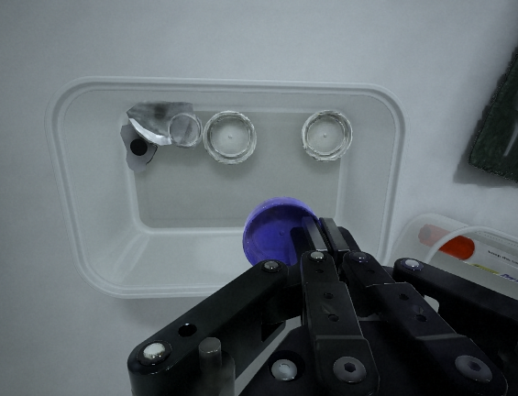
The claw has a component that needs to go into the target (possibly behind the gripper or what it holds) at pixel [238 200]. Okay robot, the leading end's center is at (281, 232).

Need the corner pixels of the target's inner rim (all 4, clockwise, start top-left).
(41, 81), (411, 90), (380, 286), (86, 296)
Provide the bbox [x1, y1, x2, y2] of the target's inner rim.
[41, 81, 411, 296]
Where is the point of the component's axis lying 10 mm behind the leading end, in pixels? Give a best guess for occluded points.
(283, 240)
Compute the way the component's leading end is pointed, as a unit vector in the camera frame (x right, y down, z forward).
[-0.07, -0.33, 0.94]
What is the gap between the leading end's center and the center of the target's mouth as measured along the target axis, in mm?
5
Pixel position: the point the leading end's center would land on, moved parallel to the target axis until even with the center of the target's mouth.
(280, 227)
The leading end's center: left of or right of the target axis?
right
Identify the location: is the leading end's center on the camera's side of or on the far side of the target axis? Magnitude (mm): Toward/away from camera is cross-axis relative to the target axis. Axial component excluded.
18 mm to the far side
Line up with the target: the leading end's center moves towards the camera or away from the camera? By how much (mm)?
18 mm towards
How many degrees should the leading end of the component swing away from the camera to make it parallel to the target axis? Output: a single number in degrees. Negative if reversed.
-1
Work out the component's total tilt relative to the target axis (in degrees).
1
